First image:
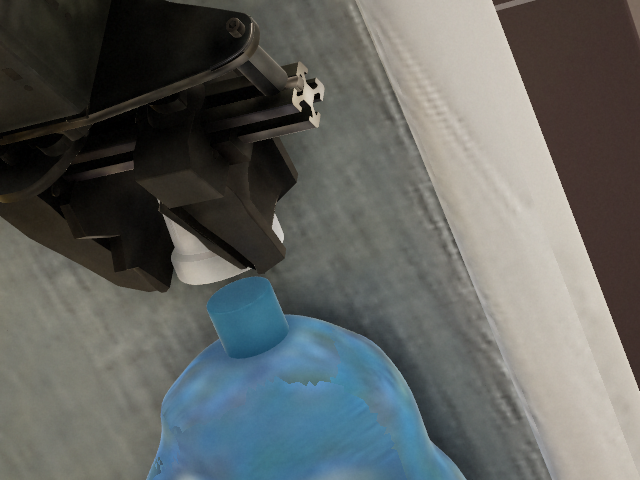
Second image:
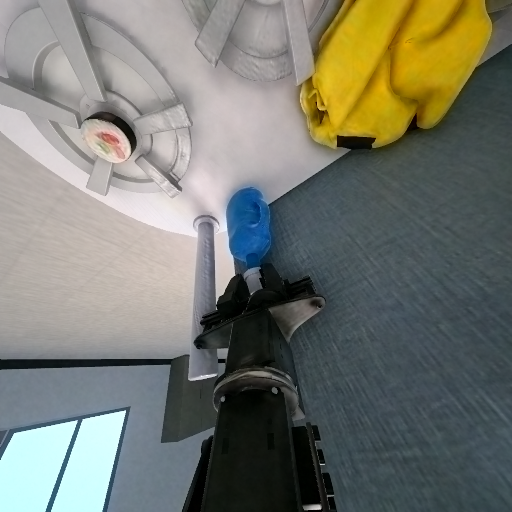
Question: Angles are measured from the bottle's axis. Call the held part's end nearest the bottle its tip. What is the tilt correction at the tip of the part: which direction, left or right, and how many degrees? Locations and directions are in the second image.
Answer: Right, 3°

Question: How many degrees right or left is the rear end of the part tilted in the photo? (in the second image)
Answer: 3° right.

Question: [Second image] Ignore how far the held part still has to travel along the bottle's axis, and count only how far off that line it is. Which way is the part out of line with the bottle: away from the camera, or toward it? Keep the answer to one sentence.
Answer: It is out of line away from the camera.

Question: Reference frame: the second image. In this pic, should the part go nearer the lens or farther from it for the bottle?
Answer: Nearer

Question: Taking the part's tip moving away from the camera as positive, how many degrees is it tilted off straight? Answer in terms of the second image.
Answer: -3°

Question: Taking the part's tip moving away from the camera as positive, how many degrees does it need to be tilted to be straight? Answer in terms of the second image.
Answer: 3°
